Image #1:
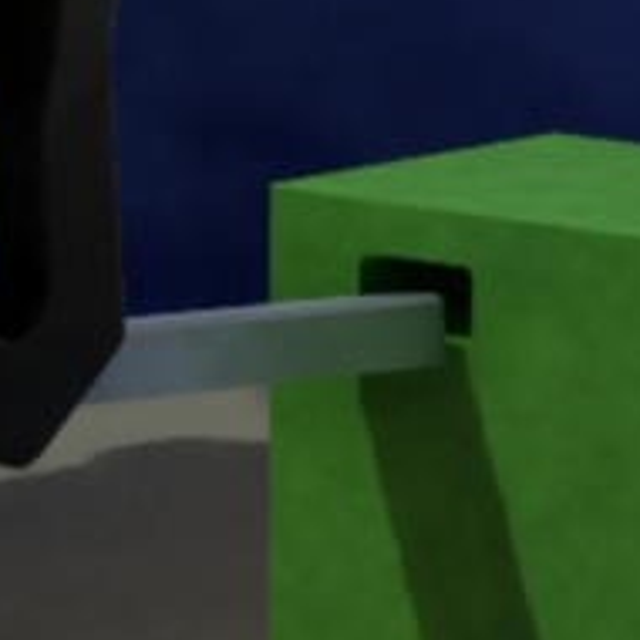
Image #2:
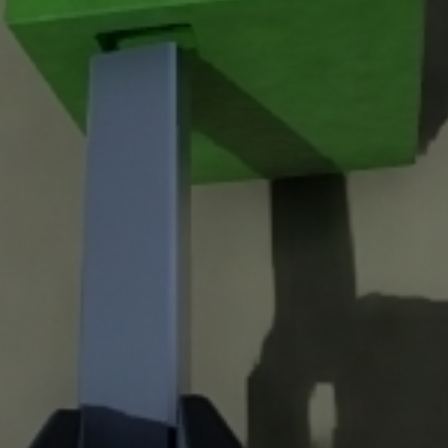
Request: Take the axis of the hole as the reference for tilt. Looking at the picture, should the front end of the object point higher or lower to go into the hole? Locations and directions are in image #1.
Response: higher

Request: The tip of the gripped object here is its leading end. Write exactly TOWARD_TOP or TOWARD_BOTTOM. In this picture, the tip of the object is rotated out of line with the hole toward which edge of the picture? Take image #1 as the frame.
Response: TOWARD_BOTTOM

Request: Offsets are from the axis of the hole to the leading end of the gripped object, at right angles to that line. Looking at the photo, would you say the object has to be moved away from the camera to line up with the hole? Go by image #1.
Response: No

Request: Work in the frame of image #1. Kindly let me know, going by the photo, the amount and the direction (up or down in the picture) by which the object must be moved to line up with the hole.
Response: Up, 2 mm

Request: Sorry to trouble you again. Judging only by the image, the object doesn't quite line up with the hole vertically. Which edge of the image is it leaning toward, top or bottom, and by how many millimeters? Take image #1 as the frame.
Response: Bottom, 2 mm

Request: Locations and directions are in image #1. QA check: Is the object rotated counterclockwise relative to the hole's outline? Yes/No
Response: Yes
